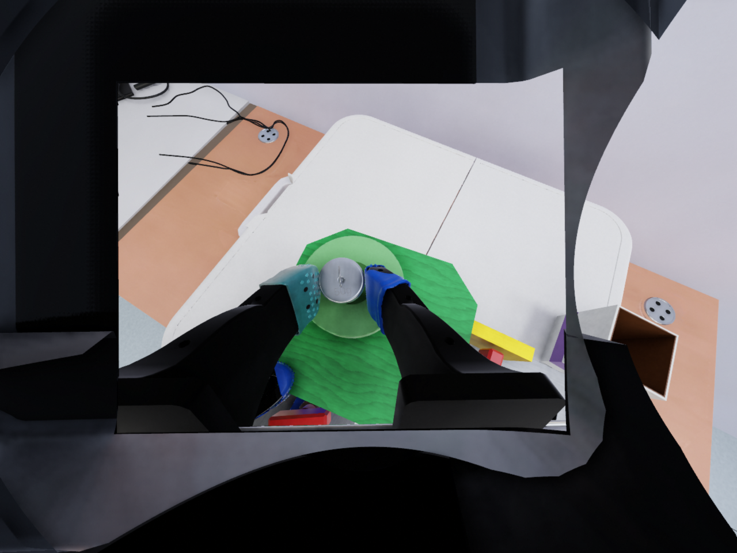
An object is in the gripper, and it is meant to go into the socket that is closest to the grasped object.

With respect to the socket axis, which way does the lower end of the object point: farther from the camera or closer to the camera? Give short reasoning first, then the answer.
Lower end at (344, 282)
20 mm back along its center line: (340, 278)
If it were straight, that would be at (339, 271)
The difference has a component of 7.4 px closer to the camera
At about 1.85 px/mm, that's 7.4 / 1.85 = 4.0 mm
Its back end leans asin(4.0 / 20) = 12° that way, so its lower end points farther from the camera
Final answer: Farther
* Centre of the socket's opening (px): (351, 282)
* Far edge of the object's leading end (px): (337, 263)
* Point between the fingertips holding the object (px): (343, 274)
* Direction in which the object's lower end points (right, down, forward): [-0.01, 0.12, 0.99]
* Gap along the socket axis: 10.3 mm
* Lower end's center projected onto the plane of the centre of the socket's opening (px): (345, 287)
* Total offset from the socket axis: 5.1 mm
